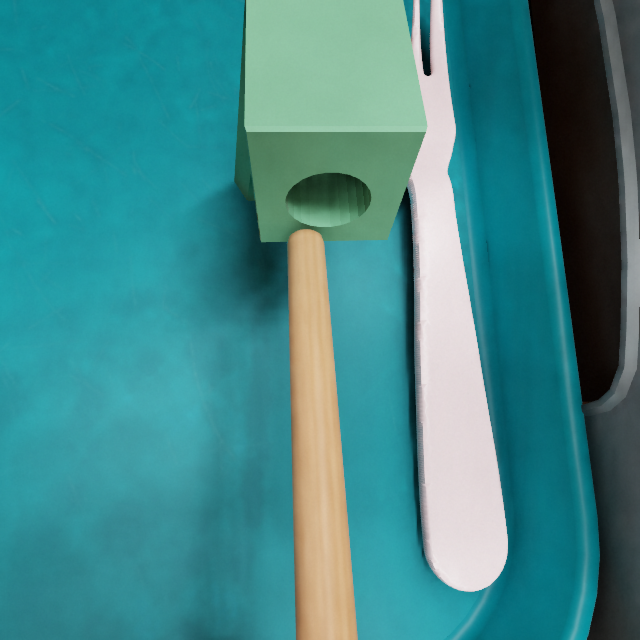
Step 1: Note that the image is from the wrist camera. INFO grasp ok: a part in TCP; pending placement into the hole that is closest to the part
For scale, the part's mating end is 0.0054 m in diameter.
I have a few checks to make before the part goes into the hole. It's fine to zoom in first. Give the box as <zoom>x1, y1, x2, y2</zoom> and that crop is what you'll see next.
<zoom>120, 60, 490, 430</zoom>
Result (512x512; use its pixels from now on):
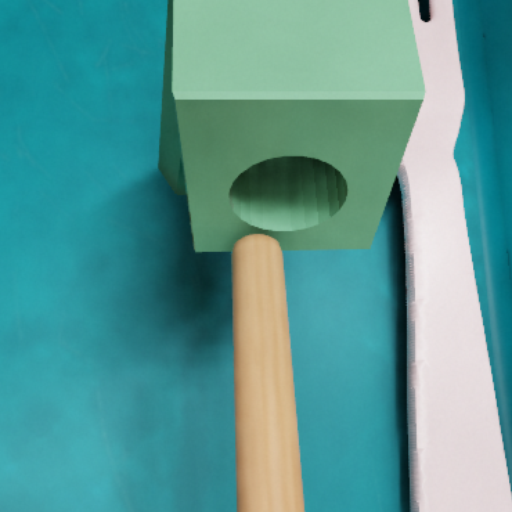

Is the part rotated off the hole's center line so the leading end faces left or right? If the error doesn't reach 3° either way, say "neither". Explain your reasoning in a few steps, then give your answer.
Leading end at (256, 243)
10 mm back along its center line: (261, 336)
If it were straight, that would be at (260, 335)
The difference has a component of 0.3 px right
At about 10.72 px/mm, that's 0.3 / 10.72 = 0.0 mm
Its back end leans asin(0.0 / 10) = 0° that way
Final answer: neither

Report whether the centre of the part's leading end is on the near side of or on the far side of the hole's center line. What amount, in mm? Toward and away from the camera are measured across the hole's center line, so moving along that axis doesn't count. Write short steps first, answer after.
Leading end at (256, 243), hole at (288, 196)
Gap along the axis ≈ 1.2 mm
Pushed straight in, it lands at (255, 233)
Its miss has a component of 34.4 px to the far side
Scale that way ≈ 6.24 px/mm
Offset = 34.4 / 6.24 = 5.5 mm
Final answer: Far side, 5.5 mm

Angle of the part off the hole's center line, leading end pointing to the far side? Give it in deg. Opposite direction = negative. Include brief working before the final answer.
Leading end at (256, 243)
10 mm back along its center line: (261, 336)
If it were straight, that would be at (260, 335)
The difference has a component of 1.0 px to the far side
At about 4.44 px/mm, that's 1.0 / 4.44 = 0.2 mm
Its back end leans asin(0.2 / 10) = 1° that way, so its leading end points to the near side
Final answer: -1
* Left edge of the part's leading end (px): (230, 245)
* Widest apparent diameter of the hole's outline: 119 px
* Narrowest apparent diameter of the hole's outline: 75 px
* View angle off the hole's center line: 53°
